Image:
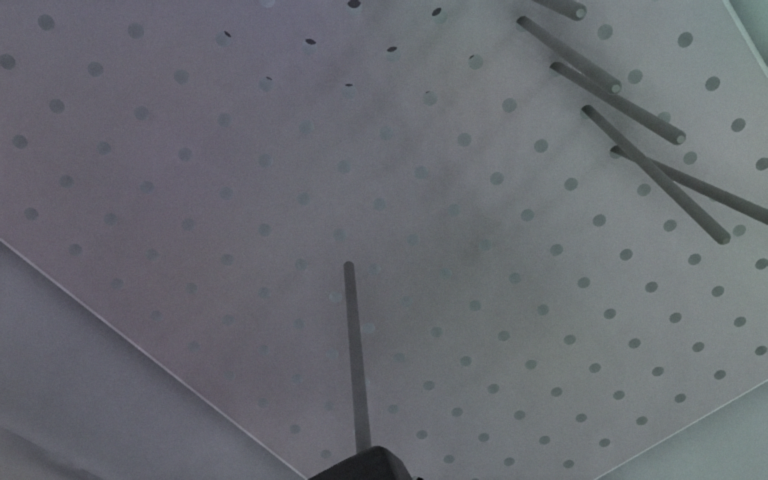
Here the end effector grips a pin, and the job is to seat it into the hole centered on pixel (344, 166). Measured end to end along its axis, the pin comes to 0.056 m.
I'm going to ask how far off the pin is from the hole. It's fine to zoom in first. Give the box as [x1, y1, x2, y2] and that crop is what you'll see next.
[190, 120, 480, 410]
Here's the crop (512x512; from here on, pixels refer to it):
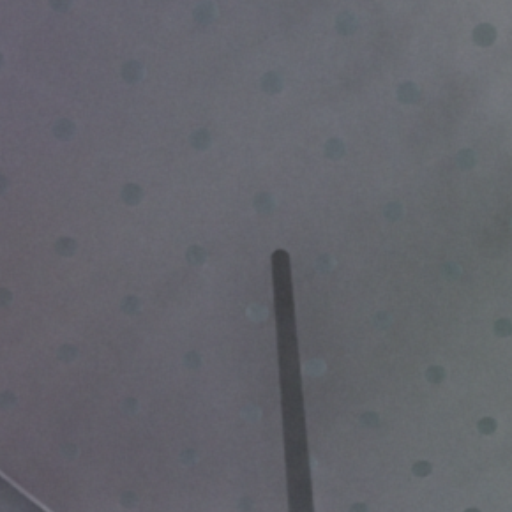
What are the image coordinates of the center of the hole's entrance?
(272, 82)
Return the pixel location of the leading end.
(280, 254)
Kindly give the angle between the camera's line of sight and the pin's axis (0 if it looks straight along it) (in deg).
28.9
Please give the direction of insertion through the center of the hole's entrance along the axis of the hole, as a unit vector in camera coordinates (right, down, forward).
[-0.05, -0.45, 0.89]
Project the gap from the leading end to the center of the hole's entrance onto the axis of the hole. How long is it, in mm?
20.6 mm
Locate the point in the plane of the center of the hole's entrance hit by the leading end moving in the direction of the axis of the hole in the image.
(279, 159)
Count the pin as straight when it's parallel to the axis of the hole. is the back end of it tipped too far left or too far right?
right
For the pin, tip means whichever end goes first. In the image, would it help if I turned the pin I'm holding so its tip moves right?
Yes
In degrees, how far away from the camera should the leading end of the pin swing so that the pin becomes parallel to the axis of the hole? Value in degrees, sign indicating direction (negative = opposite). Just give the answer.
0.0
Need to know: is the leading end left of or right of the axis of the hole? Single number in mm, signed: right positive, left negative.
0.8
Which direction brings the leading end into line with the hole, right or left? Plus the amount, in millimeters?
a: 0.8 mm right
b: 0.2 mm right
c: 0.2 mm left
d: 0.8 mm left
d
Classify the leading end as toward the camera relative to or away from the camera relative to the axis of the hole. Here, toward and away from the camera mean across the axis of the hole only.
away
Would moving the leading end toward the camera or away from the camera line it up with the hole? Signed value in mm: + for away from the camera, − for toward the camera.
-8.6
